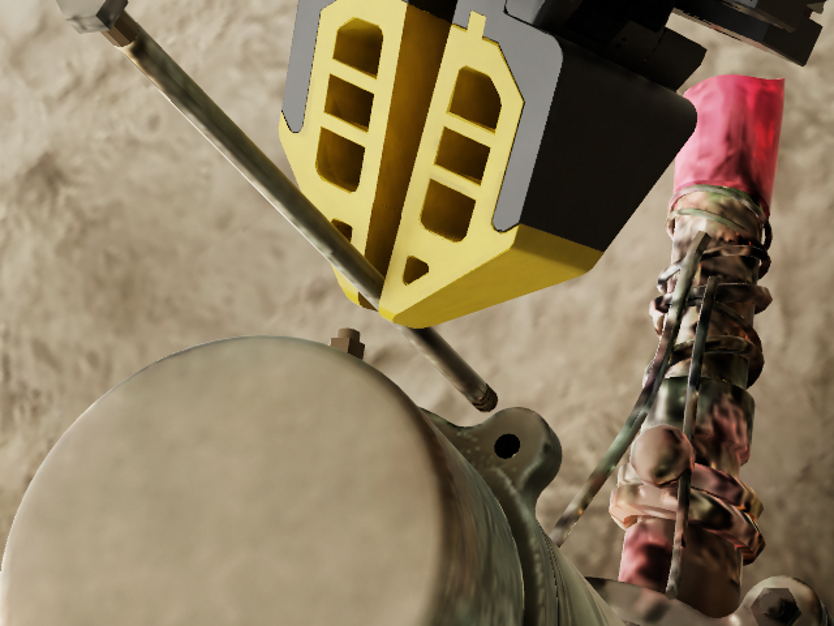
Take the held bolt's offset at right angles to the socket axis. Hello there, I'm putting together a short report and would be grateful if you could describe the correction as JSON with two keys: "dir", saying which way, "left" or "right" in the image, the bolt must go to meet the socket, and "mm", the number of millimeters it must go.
{"dir": "left", "mm": 3.0}

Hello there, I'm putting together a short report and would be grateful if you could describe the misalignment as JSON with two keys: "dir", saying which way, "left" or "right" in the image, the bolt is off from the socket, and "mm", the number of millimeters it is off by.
{"dir": "right", "mm": 3.0}

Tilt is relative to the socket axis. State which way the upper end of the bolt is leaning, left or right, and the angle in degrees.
Left, 2 degrees

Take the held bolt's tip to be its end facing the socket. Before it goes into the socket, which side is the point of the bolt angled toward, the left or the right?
It's angled toward the right.

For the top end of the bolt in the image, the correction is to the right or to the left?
right

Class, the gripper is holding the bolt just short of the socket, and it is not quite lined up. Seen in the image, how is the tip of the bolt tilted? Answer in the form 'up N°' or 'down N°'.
up 2°

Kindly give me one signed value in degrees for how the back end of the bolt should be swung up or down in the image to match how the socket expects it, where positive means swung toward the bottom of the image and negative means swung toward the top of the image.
-2°
